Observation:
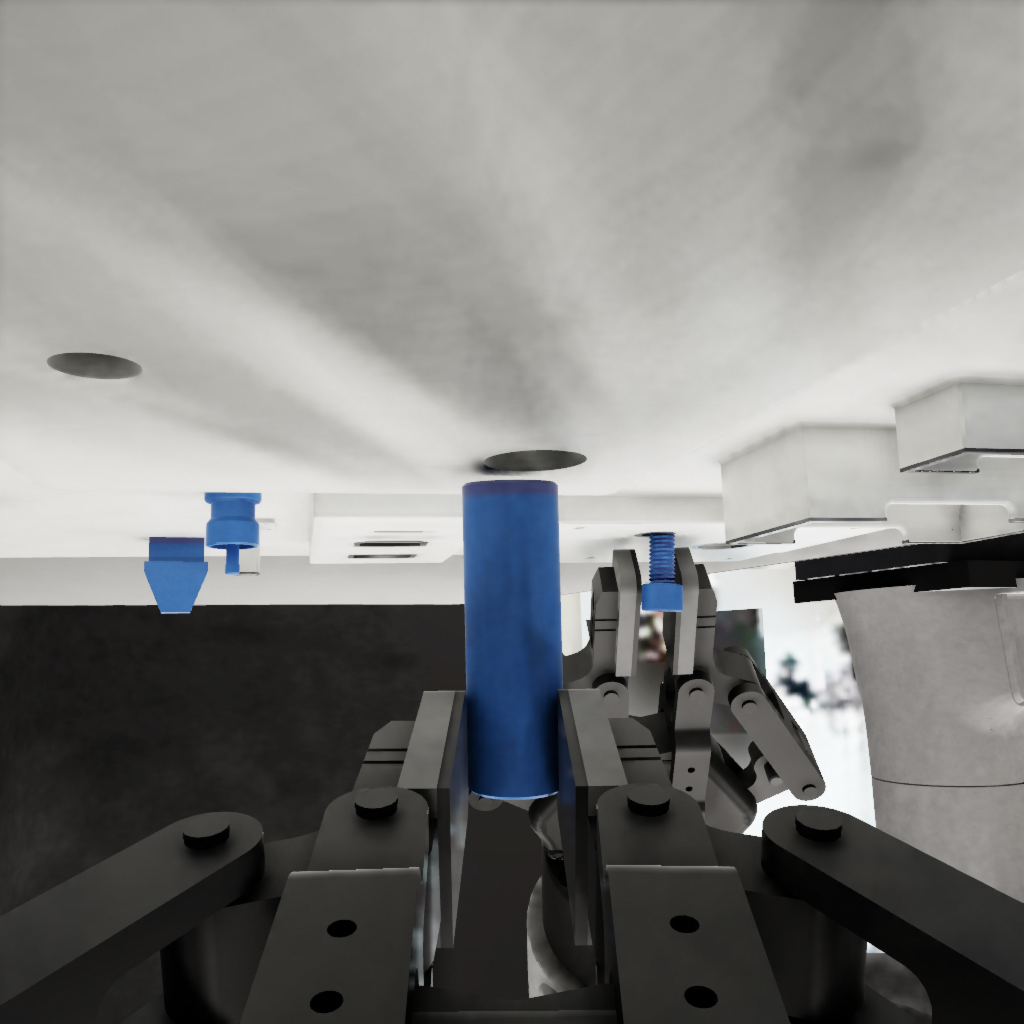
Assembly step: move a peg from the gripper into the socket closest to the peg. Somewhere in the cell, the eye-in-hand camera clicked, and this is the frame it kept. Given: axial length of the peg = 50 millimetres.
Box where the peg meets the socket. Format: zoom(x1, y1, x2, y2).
zoom(310, 330, 810, 830)
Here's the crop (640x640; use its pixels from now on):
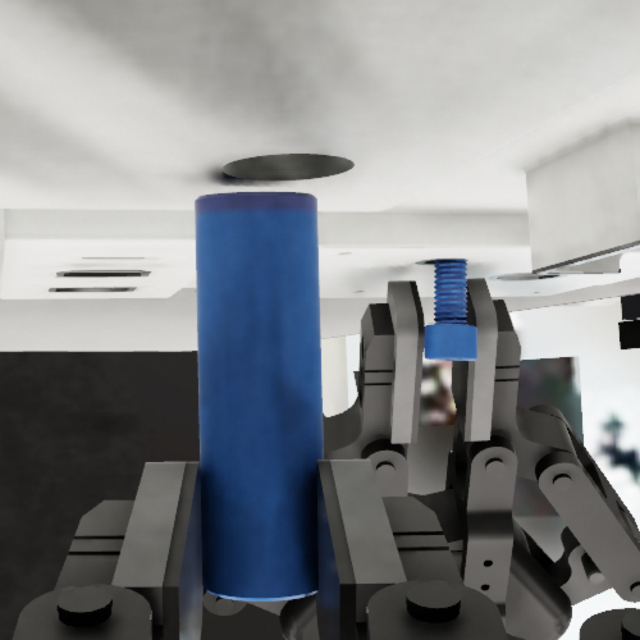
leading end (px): [255, 196]
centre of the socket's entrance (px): [288, 168]
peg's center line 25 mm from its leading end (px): [259, 388]
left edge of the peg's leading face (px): [194, 197]
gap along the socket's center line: 2.9 mm
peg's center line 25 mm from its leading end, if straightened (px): [261, 389]
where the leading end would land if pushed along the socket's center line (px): [255, 174]
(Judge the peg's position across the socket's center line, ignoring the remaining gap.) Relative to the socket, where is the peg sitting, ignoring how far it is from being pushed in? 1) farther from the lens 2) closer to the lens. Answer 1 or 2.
1
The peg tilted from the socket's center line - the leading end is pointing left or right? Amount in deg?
1 deg right
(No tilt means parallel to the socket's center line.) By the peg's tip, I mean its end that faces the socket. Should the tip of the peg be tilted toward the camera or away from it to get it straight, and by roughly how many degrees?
Away from the camera, 6°
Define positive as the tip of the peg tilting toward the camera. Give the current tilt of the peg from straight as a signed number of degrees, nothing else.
6
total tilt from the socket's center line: 6 deg
